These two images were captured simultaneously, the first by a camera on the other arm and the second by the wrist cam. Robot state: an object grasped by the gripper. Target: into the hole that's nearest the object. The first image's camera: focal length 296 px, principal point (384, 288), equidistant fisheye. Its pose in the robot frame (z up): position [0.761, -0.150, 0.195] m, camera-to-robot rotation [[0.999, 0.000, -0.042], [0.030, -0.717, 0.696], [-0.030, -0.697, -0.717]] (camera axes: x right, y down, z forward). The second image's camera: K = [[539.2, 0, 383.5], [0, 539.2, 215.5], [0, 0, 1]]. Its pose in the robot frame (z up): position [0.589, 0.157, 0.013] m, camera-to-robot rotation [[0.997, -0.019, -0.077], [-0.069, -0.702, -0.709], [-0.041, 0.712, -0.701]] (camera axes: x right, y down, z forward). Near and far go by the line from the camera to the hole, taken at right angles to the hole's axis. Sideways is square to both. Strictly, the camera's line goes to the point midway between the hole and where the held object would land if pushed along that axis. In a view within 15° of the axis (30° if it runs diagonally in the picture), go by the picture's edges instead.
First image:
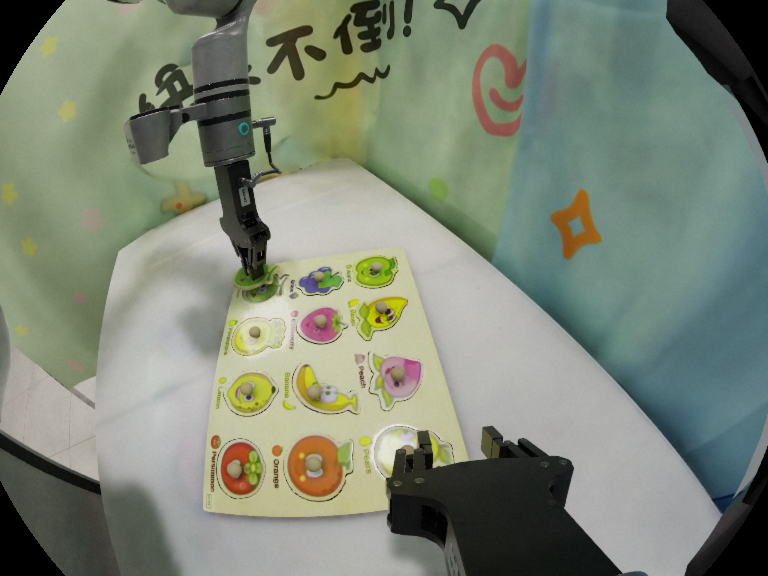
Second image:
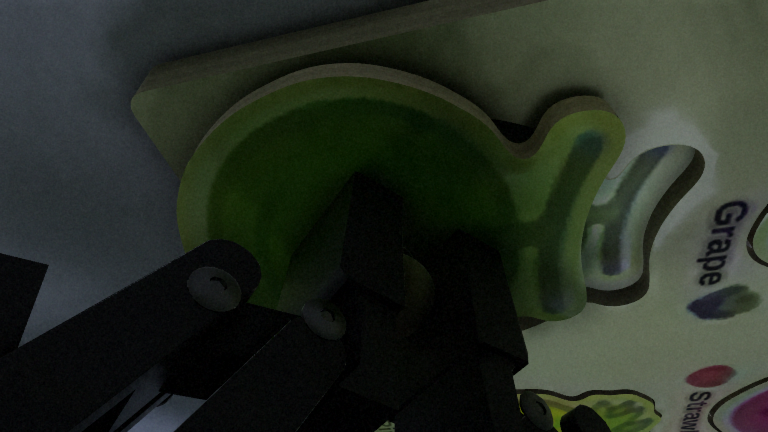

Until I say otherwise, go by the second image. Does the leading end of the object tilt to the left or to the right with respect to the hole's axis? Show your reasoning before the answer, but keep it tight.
Leading end at (403, 229)
10 mm back along its center line: (403, 277)
If it were straight, that would be at (402, 283)
The difference has a component of 2.5 px to the right
At about 7.53 px/mm, that's 2.5 / 7.53 = 0.3 mm
Its tail end leans asin(0.3 / 10) = 2° that way, so its leading end points to the left
Answer: left
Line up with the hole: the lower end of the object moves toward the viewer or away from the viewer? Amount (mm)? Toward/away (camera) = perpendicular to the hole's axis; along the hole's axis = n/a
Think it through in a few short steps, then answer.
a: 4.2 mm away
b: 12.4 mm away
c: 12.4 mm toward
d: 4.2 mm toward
The second image: leading end at (403, 229), hole at (494, 248)
The first image: leading end at (256, 276), hole at (265, 285)
Let g be the gap along the axis, d the offset away from the second image's camera, and s the offset to the right in the second image
s ≈ -13.9 mm
In the second image it looks -4.4 mm out along the axis: 0.76 g + 0.65 d + 0.06 s = -4.4
In the first image it looks 15.9 mm out along the axis: 0.77 g - 0.56 d - 0.32 s = 15.9
Solving: g = 5.9 mm, d = -12.4 mm
Answer: b
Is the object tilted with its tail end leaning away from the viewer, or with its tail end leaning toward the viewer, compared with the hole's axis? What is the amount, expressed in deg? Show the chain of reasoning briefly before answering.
If it were straight, the object would be seen about 47° from end-on
It's seen about 39° from end-on
Its tail end leans 47 - 39 = 8° toward the viewer, so its leading end points away from the viewer
Answer: toward, 8 degrees
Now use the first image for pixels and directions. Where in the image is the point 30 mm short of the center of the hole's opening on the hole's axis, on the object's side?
(258, 267)
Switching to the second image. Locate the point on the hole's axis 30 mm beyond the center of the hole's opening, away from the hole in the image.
(519, 425)
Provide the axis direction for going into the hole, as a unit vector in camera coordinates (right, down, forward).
[0.04, -0.71, 0.70]
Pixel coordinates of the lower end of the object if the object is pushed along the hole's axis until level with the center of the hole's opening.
(404, 201)
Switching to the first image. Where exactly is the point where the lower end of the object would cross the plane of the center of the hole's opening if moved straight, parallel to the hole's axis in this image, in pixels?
(258, 279)
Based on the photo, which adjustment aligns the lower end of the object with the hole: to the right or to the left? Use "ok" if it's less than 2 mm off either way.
right
